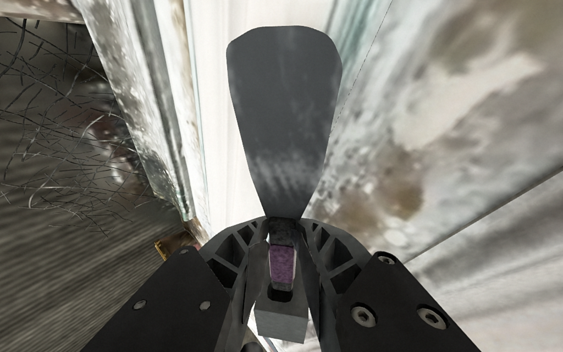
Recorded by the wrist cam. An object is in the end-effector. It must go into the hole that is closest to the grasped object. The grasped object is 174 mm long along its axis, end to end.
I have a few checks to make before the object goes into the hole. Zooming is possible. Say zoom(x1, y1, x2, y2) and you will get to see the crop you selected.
zoom(230, 220, 330, 320)
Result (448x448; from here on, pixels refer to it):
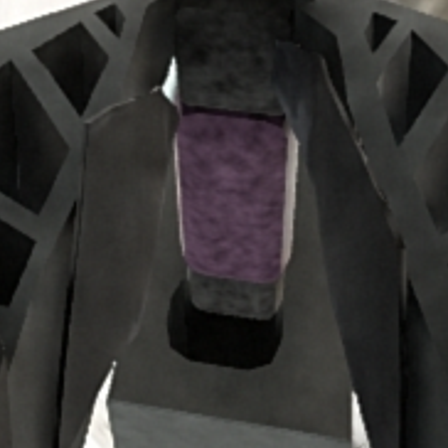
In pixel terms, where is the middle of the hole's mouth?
[225, 318]
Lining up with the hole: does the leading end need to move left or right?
Left
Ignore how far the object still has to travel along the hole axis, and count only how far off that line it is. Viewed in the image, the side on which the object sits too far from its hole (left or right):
Right
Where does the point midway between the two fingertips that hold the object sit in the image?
[239, 33]
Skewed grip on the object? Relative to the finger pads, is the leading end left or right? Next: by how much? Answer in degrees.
Right, 1°
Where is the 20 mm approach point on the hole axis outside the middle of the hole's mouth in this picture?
[225, 261]
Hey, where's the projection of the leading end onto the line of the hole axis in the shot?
[225, 316]
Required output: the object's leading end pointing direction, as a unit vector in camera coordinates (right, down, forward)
[0.00, 0.85, 0.53]
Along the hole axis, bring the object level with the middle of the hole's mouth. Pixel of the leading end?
[236, 294]
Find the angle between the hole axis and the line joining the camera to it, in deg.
25°
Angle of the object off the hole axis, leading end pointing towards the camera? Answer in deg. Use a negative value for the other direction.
0
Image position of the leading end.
[236, 291]
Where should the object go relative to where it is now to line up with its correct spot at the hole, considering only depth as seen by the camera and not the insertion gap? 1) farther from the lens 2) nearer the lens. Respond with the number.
2
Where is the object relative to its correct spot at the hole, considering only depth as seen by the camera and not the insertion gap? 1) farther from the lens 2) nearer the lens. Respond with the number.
1
